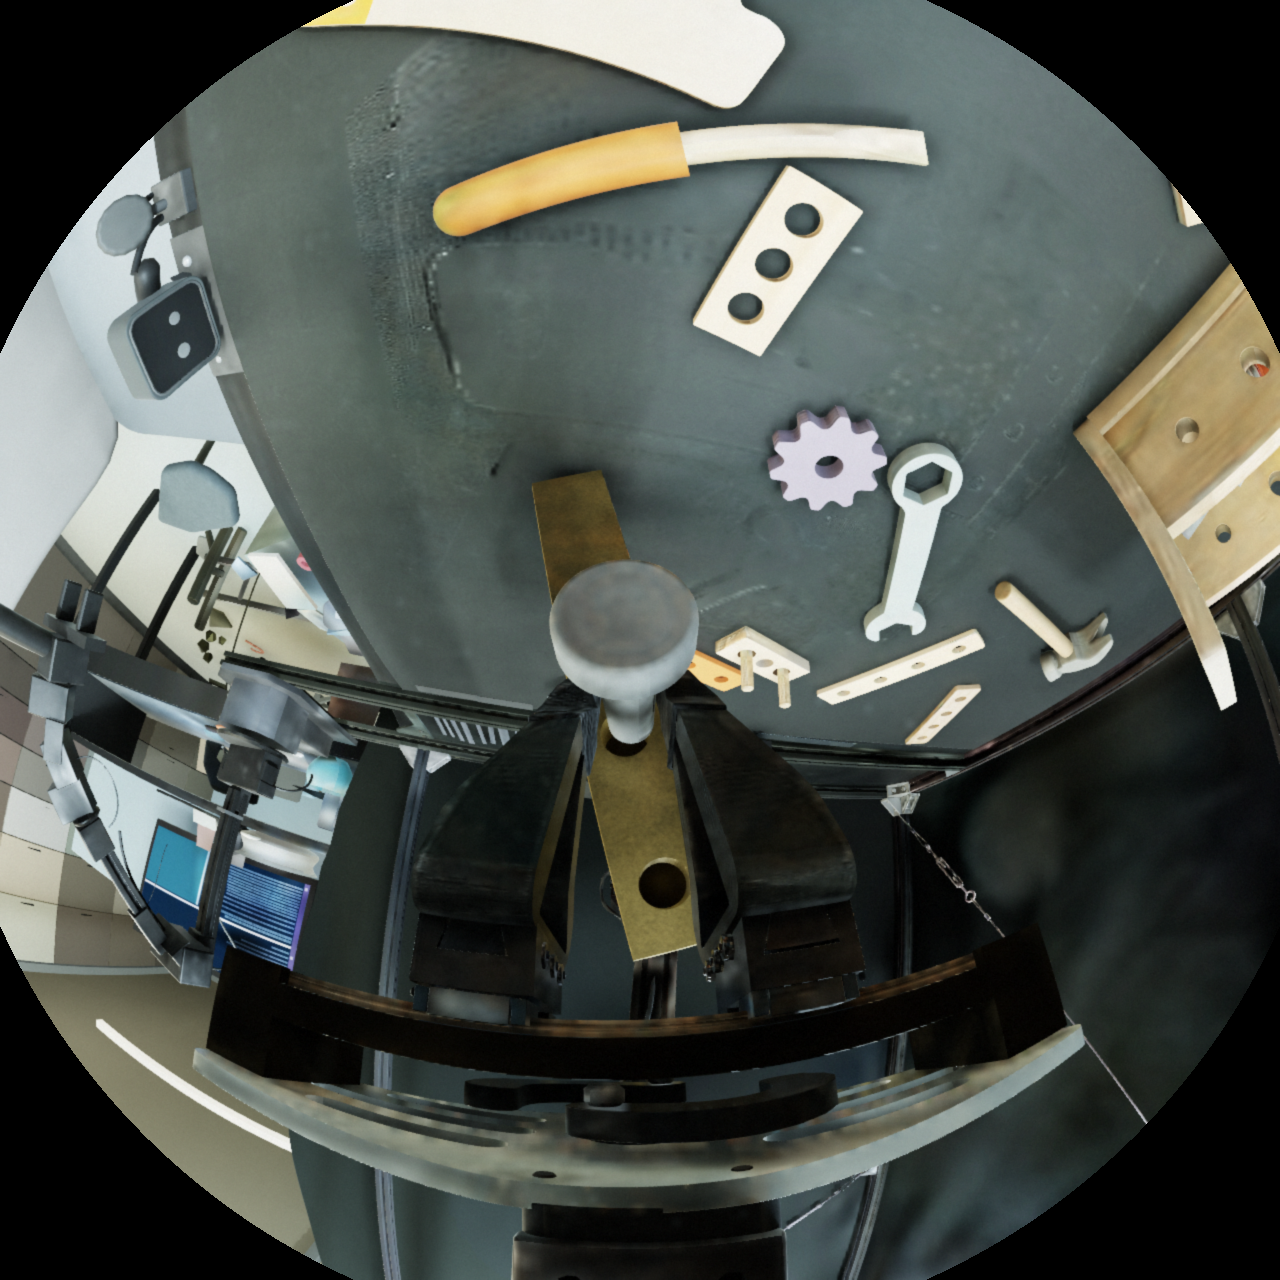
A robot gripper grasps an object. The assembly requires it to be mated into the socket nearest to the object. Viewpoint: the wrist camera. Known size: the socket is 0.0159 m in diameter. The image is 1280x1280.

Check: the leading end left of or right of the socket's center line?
Right

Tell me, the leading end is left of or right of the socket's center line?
Right

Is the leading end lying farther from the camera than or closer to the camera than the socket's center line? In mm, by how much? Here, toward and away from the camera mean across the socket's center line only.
0 mm

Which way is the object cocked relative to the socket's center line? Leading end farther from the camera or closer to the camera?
Closer

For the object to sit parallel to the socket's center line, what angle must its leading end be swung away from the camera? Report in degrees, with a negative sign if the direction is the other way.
4

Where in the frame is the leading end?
x=631, y=723

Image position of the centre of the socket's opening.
x=624, y=733

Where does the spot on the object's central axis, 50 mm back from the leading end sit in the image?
x=624, y=626

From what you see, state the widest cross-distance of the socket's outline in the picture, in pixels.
49 px

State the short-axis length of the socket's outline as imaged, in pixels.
46 px

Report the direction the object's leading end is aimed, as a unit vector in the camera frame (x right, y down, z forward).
[0.01, 0.57, 0.82]

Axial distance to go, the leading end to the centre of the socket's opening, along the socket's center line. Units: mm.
8 mm

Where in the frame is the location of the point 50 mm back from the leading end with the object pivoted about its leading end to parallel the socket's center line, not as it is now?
x=626, y=640

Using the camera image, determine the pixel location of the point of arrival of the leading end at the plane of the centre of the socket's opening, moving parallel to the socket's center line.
x=631, y=732
